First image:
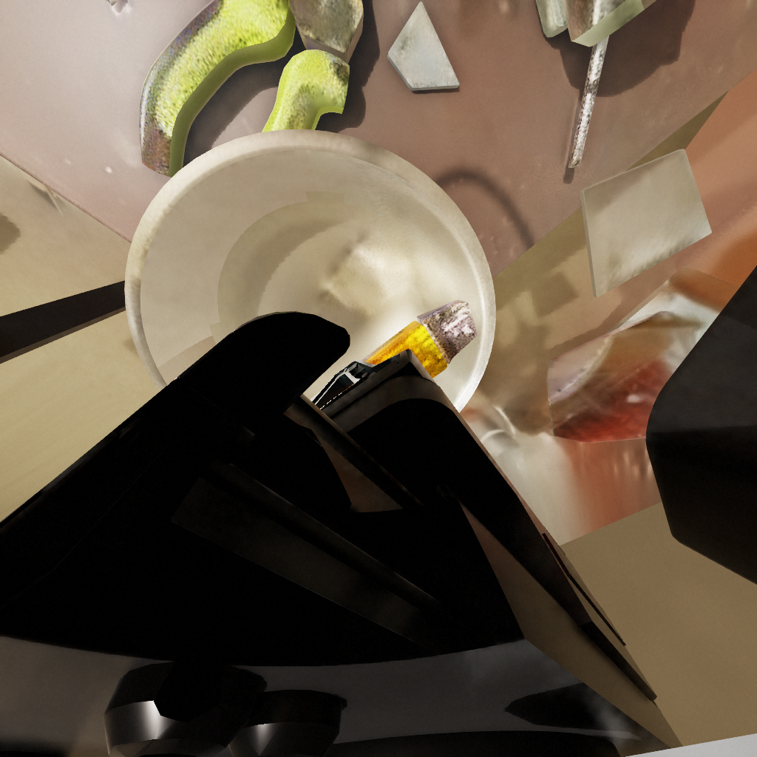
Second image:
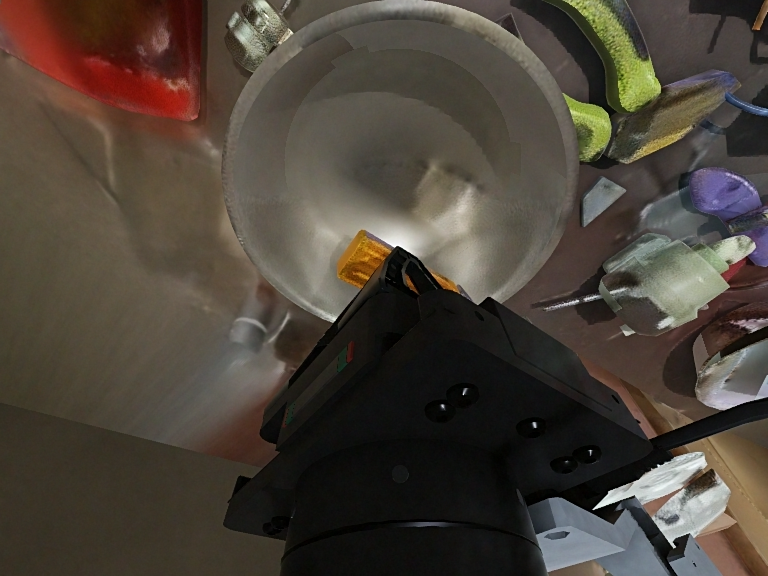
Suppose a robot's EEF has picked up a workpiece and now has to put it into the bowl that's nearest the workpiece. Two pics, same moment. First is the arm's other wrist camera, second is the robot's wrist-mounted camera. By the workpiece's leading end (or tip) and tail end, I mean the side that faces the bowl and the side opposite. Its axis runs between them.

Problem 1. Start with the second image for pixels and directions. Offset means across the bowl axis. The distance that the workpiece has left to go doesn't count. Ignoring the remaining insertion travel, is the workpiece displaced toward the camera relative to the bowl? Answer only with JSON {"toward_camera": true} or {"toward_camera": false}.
{"toward_camera": false}

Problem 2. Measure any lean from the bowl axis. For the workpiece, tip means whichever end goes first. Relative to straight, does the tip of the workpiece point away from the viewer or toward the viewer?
away

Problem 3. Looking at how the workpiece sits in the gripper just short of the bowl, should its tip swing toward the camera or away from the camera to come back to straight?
Its tip should swing 2° toward the camera.

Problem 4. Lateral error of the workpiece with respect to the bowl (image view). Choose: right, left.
Right

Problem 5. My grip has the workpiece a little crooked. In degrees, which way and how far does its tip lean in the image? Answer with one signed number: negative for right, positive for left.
10°

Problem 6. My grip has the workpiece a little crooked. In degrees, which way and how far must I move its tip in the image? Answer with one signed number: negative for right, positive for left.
-10°

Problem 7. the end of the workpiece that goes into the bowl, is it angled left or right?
left
